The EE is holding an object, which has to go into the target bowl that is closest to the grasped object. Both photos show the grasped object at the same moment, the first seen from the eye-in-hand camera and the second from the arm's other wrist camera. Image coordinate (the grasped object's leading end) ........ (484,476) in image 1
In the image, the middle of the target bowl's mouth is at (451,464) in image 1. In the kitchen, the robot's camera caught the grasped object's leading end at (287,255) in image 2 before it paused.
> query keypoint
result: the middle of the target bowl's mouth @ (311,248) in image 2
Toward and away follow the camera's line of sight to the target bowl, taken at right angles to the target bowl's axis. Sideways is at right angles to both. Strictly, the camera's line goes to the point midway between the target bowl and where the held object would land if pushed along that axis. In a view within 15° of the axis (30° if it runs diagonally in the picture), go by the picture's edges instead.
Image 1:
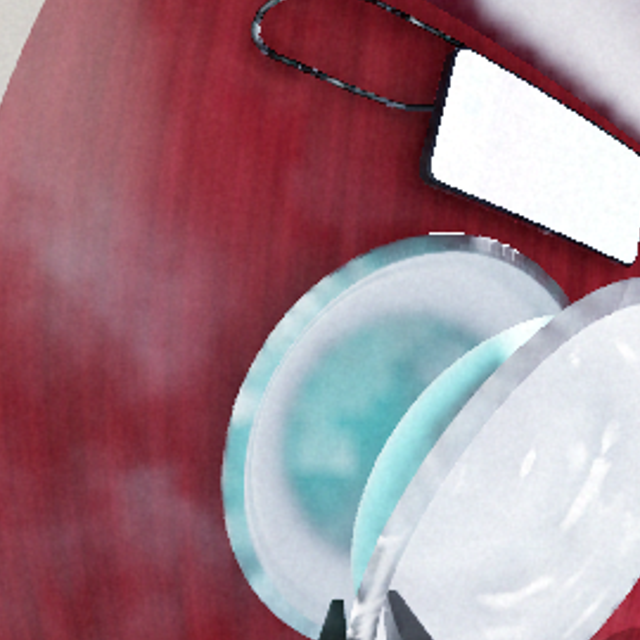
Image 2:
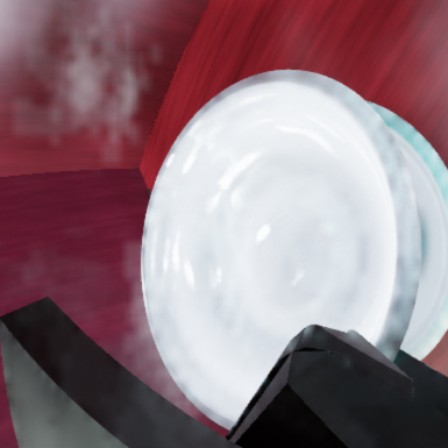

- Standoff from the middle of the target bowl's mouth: 21.2 mm
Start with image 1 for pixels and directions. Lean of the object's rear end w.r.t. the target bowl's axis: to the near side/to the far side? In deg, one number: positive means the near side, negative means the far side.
-11
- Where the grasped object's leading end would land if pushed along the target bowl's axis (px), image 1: (452,459)
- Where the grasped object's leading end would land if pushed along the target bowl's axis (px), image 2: (309,249)
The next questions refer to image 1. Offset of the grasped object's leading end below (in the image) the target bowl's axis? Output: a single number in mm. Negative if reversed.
-1.9
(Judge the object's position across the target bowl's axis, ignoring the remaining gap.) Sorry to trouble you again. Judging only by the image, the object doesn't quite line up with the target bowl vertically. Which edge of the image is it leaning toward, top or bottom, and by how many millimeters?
Top, 1.9 mm
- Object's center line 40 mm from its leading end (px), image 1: (563,528)
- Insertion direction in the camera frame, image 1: [-0.54, -0.09, 0.83]
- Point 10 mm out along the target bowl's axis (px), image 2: (301,250)
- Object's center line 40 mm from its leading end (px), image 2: (235,251)
